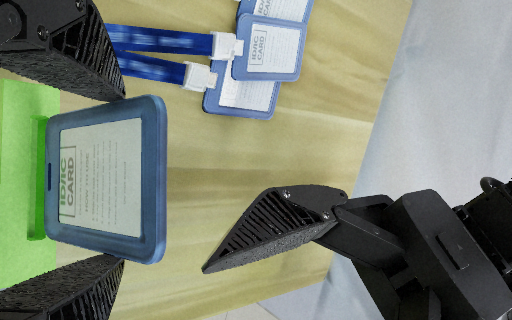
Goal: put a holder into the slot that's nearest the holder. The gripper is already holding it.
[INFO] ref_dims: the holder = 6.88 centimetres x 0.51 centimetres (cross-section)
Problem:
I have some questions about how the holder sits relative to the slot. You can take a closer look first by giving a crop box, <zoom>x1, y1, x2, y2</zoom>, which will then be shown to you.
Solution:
<zoom>0, 70, 210, 280</zoom>
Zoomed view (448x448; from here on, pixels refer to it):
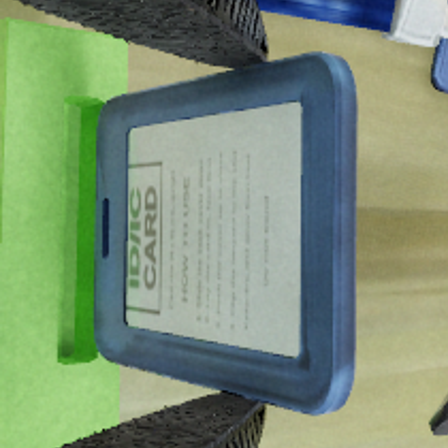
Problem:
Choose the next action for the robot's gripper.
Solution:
It's lined up and straight, so guide it straight in.
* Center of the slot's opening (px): (81, 228)
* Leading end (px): (103, 228)
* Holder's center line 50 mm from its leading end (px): (192, 229)
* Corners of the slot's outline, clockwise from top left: (64, 94), (104, 98), (97, 361), (56, 365)
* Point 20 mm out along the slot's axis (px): (111, 227)
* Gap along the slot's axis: 15.5 mm
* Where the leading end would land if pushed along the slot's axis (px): (80, 229)
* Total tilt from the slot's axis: 1°
